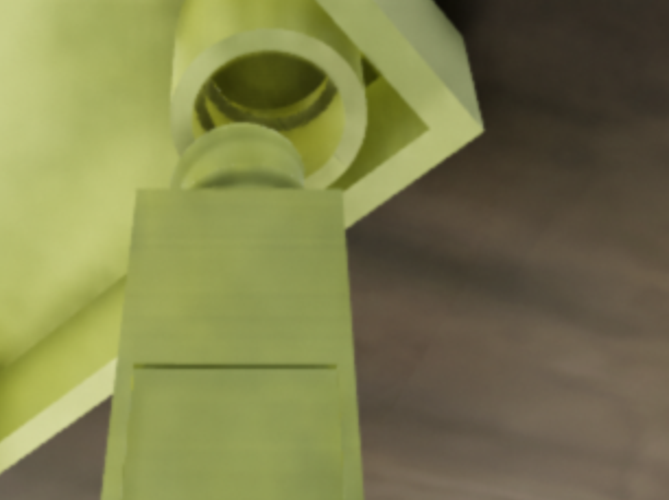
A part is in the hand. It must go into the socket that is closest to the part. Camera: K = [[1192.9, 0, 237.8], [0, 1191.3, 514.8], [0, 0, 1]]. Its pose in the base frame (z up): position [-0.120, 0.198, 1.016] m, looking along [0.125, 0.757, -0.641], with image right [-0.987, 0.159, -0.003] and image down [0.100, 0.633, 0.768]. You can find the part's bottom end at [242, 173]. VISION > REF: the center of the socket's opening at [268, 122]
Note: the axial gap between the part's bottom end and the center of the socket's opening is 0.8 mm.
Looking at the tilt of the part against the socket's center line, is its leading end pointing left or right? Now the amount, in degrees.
Right, 1°

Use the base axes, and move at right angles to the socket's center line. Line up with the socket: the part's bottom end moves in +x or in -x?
-x

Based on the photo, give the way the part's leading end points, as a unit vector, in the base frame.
[-0.01, 0.00, -1.00]

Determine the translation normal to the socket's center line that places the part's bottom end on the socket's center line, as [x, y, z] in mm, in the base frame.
[-5.5, -8.4, 0.0]

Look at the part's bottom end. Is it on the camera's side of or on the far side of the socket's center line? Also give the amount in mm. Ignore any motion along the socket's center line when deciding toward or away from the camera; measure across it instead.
Far side, 9 mm

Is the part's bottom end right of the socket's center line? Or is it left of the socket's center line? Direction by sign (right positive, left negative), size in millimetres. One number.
-4

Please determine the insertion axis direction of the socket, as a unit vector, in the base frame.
[0.00, 0.00, -1.00]
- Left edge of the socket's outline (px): [191, 123]
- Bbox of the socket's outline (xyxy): [191, 50, 345, 187]
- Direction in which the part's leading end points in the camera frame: [0.01, -0.77, 0.64]
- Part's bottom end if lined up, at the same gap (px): [268, 125]
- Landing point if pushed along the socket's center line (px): [242, 170]
